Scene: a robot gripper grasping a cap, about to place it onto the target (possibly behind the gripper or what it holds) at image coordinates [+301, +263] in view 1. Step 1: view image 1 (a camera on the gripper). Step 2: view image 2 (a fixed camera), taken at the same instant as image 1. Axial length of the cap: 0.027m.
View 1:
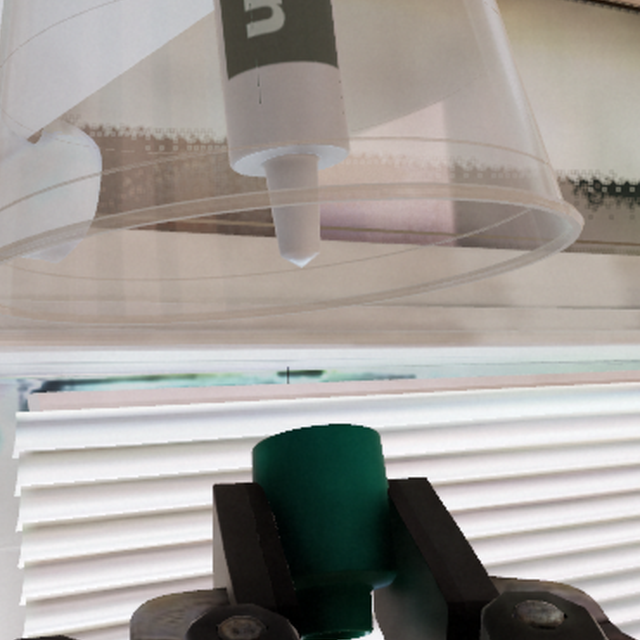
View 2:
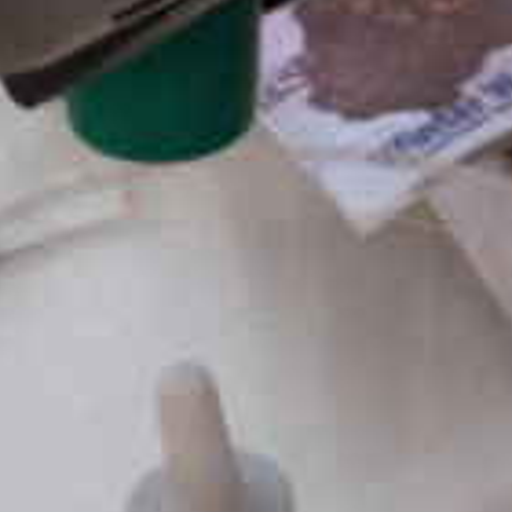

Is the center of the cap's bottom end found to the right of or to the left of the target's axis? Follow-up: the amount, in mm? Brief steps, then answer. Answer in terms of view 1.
Leading end at (315, 441), target at (301, 263)
Gap along the axis ≈ 26.4 mm
Pushed straight on, it lands at (296, 257)
Its miss has a component of 4.2 px left
Scale that way ≈ 6.92 px/mm
Offset = 4.2 / 6.92 = 0.6 mm
=> 0.6 mm left

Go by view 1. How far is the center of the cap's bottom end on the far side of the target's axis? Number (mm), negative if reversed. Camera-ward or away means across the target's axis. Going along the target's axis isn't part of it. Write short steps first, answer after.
View 1: leading end at (315, 441), target at (301, 263)
View 2: leading end at (163, 111), target at (179, 366)
Let g be the gap along the axis, d the offset away from view 1's camera, and s the offset to the right in view 1
s ≈ -0.6 mm
In view 1 it looks 25.0 mm out along the axis: 0.98 g + 0.18 d = 25.0
In view 2 it looks 4.1 mm across the axis (right is positive): -0.68 d - 0.73 s = 4.1
Solving: g = 26.5 mm, d = -5.4 mm
=> -5.4

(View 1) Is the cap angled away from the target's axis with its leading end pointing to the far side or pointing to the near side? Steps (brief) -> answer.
If it were straight, the cap would be seen about 88° from end-on
It's seen about 72° from end-on
Its tail end leans 88 - 72 = 16° to the near side, so its leading end points to the far side
=> far side
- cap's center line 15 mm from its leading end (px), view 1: (325, 546)
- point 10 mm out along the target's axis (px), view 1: (308, 330)
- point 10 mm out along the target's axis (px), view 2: (158, 273)
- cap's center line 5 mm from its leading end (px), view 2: (160, 59)
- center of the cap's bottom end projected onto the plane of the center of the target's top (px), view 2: (225, 375)

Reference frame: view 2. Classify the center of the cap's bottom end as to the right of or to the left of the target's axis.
right
